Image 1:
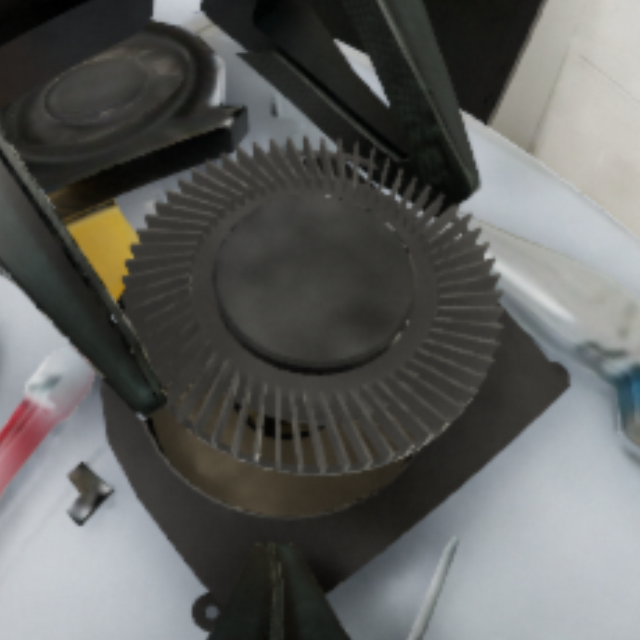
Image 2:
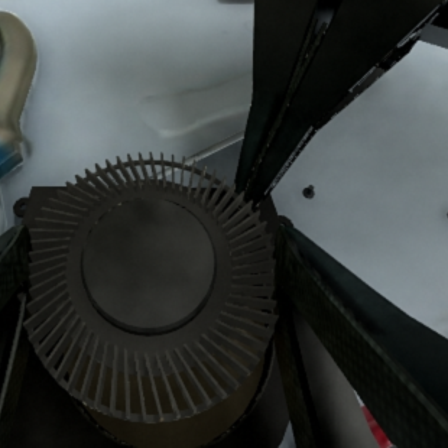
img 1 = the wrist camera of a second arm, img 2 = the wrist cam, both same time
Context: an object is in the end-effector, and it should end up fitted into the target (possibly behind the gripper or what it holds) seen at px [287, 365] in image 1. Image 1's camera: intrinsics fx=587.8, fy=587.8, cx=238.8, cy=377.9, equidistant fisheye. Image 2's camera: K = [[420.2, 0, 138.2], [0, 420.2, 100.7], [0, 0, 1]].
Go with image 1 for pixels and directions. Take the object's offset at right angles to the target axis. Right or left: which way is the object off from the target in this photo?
It's off to the right.
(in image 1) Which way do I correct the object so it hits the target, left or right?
left
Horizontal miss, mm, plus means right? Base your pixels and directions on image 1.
3.8 mm
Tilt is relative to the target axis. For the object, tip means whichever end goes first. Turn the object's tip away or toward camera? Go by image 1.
toward
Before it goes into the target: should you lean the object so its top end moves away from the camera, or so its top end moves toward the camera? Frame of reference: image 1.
away
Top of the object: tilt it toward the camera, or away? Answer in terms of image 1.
Away
